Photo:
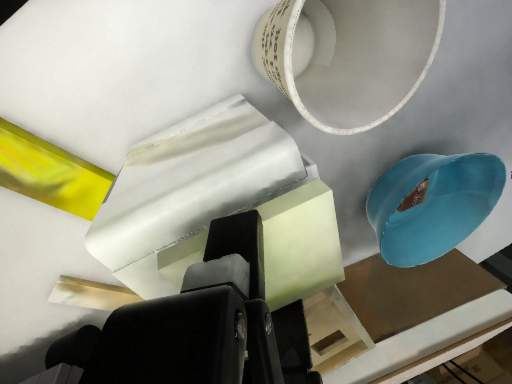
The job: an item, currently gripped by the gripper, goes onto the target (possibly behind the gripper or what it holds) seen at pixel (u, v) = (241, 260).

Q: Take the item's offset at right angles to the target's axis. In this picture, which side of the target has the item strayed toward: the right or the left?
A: It has strayed toward the right.

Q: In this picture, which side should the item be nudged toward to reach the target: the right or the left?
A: It should be nudged toward the left.

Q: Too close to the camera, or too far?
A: Too close.

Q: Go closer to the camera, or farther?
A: Farther.

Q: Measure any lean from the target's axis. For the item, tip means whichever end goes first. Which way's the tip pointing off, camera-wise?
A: Toward the camera.

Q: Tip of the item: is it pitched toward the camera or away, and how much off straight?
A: Toward, 5°
